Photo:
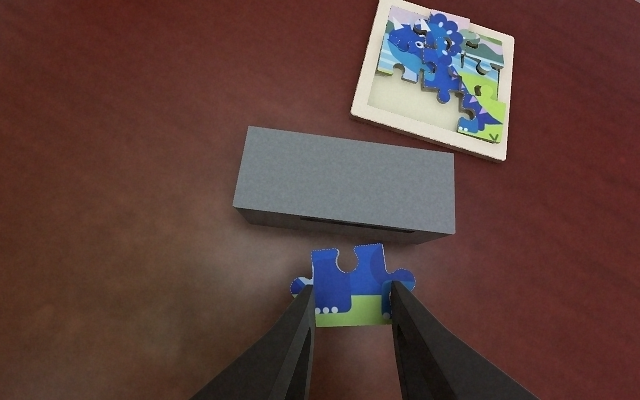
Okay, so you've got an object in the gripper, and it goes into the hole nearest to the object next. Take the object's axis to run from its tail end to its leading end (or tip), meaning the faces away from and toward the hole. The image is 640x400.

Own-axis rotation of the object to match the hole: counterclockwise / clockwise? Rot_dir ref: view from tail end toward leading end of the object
Clockwise
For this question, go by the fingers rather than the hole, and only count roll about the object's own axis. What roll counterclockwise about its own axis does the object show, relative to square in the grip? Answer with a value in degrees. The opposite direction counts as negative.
12
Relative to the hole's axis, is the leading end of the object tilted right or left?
Left
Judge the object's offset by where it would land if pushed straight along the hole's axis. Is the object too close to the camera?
Yes.
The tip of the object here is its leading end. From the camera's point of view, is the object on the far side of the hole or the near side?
The near side
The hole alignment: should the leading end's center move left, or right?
Right
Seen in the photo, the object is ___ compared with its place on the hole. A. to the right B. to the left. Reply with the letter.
B
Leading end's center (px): [346, 247]
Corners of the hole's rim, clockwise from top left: [300, 216], [415, 231], [410, 233], [300, 219]
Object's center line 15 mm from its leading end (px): [349, 285]
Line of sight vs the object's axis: 83°
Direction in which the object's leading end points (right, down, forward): [-0.07, -0.95, 0.29]
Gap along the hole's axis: 12 mm
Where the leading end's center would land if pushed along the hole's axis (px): [348, 218]
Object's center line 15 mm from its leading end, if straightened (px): [342, 285]
